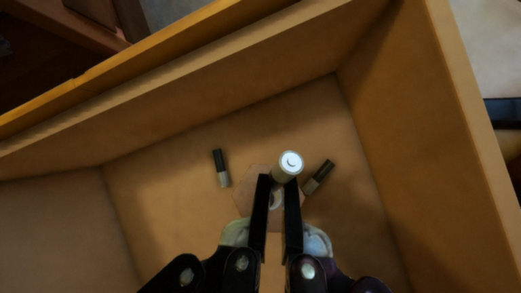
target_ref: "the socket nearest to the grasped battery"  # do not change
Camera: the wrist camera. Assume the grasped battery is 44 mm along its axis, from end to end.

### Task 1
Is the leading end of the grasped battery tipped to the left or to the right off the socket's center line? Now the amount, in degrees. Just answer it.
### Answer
1° left
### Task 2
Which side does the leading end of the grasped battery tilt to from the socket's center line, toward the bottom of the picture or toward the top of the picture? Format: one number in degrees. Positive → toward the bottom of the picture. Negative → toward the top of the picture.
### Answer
3
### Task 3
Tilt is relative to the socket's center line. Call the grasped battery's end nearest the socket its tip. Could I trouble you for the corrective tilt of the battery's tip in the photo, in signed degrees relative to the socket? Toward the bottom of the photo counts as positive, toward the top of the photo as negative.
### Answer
-3°
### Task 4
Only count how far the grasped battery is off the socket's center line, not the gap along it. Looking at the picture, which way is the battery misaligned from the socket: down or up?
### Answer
Up
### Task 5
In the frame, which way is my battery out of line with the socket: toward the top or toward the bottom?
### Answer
top
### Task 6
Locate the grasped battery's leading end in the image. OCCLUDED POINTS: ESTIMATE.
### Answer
(271, 184)
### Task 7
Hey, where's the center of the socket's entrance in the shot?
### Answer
(268, 196)
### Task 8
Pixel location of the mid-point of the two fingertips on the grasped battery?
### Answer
(276, 185)
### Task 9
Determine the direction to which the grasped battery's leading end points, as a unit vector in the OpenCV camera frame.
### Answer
[-0.14, 0.40, 0.91]
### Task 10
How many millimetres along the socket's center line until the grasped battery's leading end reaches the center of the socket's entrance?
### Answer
Hard to tell when looking along the axis: about 16 to 30 mm. A look from the side would help.
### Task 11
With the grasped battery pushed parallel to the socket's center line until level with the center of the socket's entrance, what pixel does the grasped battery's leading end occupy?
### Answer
(267, 187)
